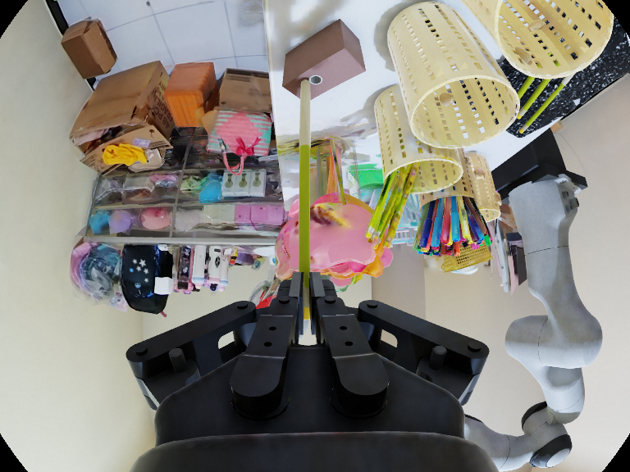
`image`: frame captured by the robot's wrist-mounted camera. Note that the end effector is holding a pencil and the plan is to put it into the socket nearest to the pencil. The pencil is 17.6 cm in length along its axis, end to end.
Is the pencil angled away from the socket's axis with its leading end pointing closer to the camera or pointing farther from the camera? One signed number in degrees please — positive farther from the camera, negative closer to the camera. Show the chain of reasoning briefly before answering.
If it were straight, the pencil would be seen about 42° from end-on
It's seen about 46° from end-on
Its rear end leans 46 - 42 = 4° farther from the camera, so its leading end points closer to the camera
So: -4
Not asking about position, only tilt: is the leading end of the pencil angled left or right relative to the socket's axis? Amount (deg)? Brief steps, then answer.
Leading end at (305, 81)
50 mm back along its center line: (304, 131)
If it were straight, that would be at (304, 128)
The difference has a component of 0.2 px right
At about 1.43 px/mm, that's 0.2 / 1.43 = 0.1 mm
Its rear end leans asin(0.1 / 50) = 0° that way
So: 0°
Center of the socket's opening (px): (315, 79)
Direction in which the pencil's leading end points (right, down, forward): [-0.01, -0.99, 0.17]
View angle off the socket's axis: 42°
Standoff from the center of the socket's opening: 2.8 mm
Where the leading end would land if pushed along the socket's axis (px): (305, 79)
